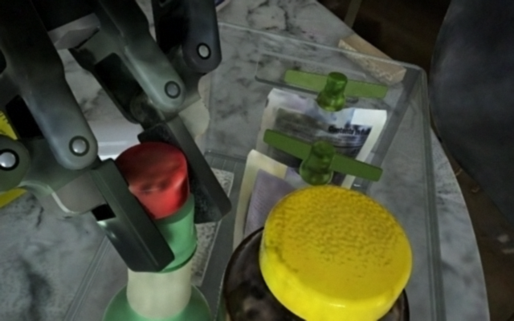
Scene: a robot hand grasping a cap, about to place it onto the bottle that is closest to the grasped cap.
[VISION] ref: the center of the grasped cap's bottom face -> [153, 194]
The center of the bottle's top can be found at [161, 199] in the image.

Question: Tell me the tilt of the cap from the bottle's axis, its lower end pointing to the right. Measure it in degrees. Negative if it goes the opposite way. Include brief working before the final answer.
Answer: Lower end at [153, 194]
10 mm back along its center line: [149, 170]
If it were straight, that would be at [154, 173]
The difference has a component of 4.3 px to the left
At about 3.25 px/mm, that's 4.3 / 3.25 = 1.3 mm
Its back end leans asin(1.3 / 10) = 7° that way, so its lower end points to the right
So: 7
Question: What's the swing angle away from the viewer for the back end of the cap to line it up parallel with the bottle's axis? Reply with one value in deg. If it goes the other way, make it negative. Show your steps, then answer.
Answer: If it were straight, the cap would be seen about 41° from end-on
It's seen about 48° from end-on
Its back end leans 48 - 41 = 7° away from the viewer, so its lower end points toward the viewer
So: -7
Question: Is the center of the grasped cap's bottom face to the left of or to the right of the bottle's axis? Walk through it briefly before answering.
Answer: Lower end at [153, 194], bottle at [161, 199]
Gap along the axis ≈ 2.8 mm
Pushed straight on, it lands at [153, 199]
Its miss has a component of 8.1 px to the left
Scale that way ≈ 3.08 px/mm
Offset = 8.1 / 3.08 = 2.6 mm
So: Left
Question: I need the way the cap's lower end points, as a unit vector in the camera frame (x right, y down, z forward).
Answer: [0.01, 0.78, 0.63]
